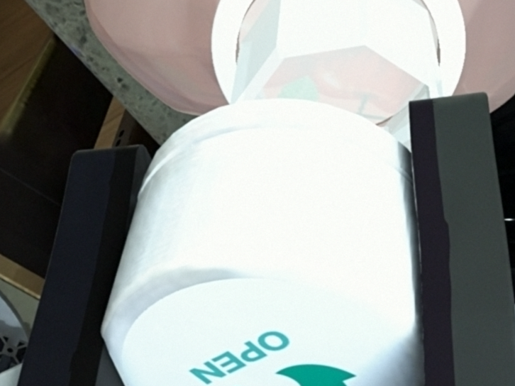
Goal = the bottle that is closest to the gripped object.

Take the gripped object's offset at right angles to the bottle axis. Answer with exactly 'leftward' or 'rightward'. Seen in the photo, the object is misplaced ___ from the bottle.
leftward

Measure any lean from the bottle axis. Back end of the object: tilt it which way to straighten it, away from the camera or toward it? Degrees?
Toward the camera, 4.3°

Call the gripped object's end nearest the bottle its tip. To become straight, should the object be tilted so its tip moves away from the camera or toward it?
It should be tilted so its tip moves away from the camera.

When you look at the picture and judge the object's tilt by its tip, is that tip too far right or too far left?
The tip is too far right.

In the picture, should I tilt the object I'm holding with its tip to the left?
Yes

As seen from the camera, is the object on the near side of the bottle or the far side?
far

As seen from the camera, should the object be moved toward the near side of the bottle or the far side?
near

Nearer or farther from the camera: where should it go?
nearer
